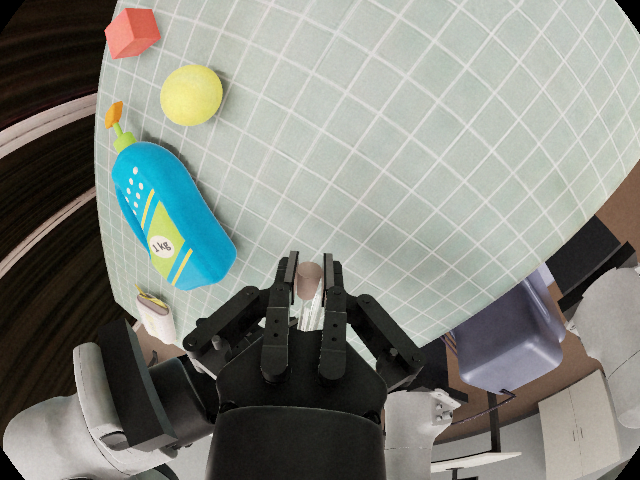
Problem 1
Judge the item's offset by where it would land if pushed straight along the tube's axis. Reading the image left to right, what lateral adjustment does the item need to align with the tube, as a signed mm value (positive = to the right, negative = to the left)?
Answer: +7.0 mm
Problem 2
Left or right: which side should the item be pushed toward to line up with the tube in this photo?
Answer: right
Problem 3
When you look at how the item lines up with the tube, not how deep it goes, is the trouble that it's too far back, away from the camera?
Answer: Yes
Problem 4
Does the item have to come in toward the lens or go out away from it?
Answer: in
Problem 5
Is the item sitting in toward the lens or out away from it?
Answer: out
